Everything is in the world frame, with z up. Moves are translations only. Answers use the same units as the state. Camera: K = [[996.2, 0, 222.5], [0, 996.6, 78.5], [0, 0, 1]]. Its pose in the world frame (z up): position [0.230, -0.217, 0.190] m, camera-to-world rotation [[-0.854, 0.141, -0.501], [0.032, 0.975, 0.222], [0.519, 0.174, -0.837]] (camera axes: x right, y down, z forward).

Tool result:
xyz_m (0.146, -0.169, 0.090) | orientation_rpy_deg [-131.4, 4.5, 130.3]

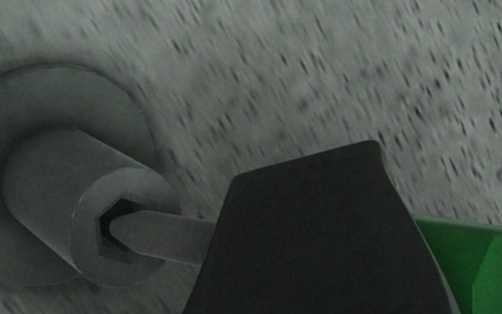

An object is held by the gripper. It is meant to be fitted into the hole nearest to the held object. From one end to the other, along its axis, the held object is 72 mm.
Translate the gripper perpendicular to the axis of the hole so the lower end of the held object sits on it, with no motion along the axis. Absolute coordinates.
(0.141, -0.166, 0.090)
